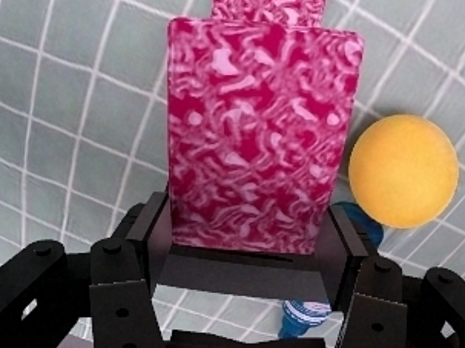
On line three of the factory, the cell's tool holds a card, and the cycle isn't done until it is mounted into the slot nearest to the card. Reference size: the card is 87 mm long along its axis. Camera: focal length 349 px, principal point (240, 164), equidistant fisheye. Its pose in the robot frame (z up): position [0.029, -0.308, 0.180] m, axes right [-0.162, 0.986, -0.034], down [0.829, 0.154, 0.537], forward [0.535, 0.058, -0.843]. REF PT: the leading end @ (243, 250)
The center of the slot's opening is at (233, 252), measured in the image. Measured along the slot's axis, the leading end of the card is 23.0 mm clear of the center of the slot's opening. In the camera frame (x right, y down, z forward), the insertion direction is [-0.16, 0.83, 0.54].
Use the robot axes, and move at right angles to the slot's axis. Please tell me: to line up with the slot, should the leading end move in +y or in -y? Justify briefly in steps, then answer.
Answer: Move right ≈ -4.0 mm, along [0.00, 0.99, 0.13]
Move away from the camera ≈ 19.6 mm, along [0.00, 0.13, -0.99]
y: -4.0 × 0.99 + 19.6 × 0.13 = -1.4 mm
Answer: -y
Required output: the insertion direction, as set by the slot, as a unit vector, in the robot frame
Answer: [1.00, 0.00, 0.00]
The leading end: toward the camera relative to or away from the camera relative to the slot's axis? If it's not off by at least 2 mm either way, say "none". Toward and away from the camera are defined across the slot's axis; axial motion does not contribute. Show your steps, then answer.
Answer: Leading end at (243, 250), slot at (233, 252)
Gap along the axis ≈ 23.0 mm
Pushed straight in, it lands at (234, 285)
Its miss has a component of 31.6 px toward the camera
Scale that way ≈ 1.62 px/mm
Offset = 31.6 / 1.62 = 19.5 mm
Answer: toward
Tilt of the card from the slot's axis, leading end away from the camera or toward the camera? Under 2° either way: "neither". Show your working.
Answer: Leading end at (243, 250)
50 mm back along its center line: (256, 139)
If it were straight, that would be at (269, 141)
The difference has a component of 0.3 px away from the camera
At about 1.48 px/mm, that's 0.3 / 1.48 = 0.2 mm
Its tail end leans asin(0.2 / 50) = 0° that way
Answer: neither
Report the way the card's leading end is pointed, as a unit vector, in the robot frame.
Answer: [1.00, 0.08, 0.01]
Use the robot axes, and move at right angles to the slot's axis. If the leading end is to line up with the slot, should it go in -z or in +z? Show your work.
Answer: Move right ≈ -4.0 mm, along [0.00, 0.99, 0.13]
Move away from the camera ≈ 19.6 mm, along [0.00, 0.13, -0.99]
z: -4.0 × 0.13 + 19.6 × -0.99 = -19.9 mm
Answer: -z
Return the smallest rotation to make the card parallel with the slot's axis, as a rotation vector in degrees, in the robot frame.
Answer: [0, 1, -5]
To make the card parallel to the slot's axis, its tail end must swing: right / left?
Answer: right
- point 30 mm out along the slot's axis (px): (243, 205)
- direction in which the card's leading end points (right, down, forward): [-0.08, 0.85, 0.53]
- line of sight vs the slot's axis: 43°
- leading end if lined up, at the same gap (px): (241, 217)
